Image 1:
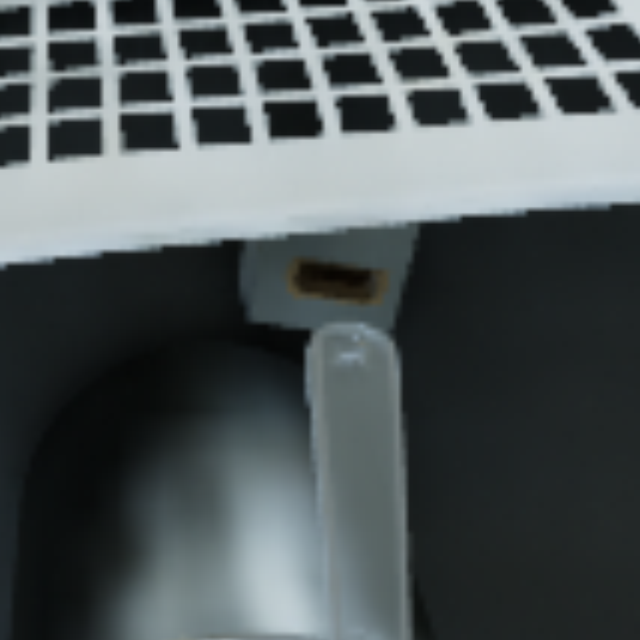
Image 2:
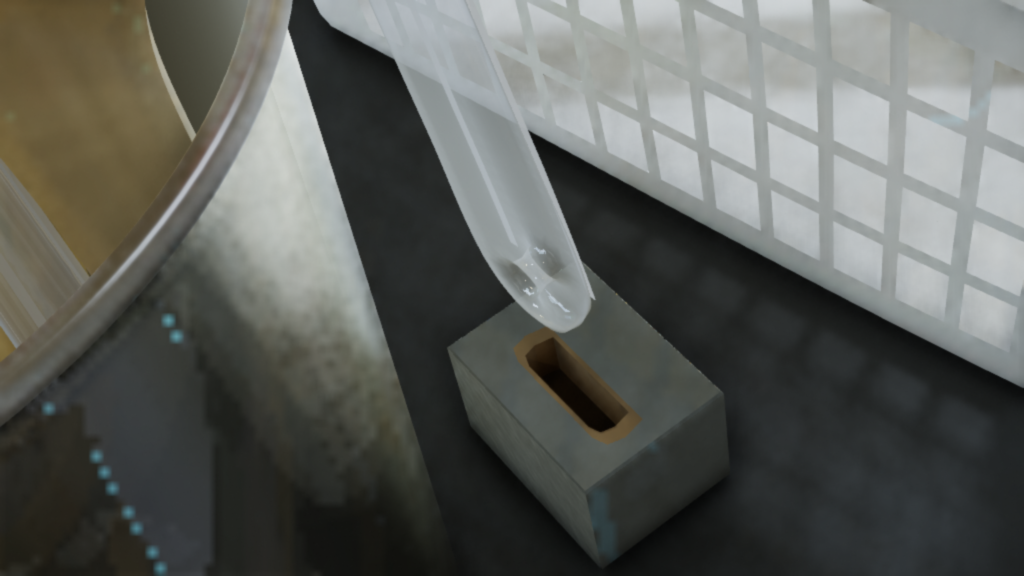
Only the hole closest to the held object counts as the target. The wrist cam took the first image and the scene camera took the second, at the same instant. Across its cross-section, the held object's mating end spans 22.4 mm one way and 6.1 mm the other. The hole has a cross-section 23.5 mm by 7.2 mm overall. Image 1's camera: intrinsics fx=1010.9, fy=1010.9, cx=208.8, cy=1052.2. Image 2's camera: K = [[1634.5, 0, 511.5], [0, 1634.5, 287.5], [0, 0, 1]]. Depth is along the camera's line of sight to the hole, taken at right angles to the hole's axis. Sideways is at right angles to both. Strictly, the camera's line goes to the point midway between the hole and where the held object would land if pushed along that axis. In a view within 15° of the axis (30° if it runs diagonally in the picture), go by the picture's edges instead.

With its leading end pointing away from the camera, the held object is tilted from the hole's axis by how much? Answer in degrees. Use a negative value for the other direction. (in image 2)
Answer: -2
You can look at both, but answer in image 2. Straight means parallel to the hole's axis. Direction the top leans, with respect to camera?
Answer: Away from the camera.
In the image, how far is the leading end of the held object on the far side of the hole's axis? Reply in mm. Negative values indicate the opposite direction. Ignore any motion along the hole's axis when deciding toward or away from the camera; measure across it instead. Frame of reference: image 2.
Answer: -1.3
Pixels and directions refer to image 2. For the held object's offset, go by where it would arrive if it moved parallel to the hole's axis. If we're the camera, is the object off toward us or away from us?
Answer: toward us
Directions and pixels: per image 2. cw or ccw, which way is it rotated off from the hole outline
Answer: ccw
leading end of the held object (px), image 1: [348, 329]
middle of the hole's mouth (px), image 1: [336, 282]
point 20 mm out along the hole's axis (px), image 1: [347, 317]
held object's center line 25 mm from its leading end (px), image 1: [353, 385]
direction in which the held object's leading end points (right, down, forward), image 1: [0.02, -0.89, 0.46]
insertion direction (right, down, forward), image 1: [-0.08, -0.85, 0.52]
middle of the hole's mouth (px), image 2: [574, 384]
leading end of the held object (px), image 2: [551, 316]
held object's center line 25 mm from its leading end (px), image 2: [512, 221]
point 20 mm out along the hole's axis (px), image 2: [560, 317]
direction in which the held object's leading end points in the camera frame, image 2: [0.26, 0.61, 0.75]
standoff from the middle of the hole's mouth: 22.4 mm
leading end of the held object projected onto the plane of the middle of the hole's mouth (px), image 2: [567, 392]
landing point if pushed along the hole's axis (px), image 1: [336, 290]
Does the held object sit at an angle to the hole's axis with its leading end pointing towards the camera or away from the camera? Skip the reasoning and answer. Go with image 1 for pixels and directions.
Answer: towards
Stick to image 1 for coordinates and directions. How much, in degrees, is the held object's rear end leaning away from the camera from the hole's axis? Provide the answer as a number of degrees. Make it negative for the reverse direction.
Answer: +2
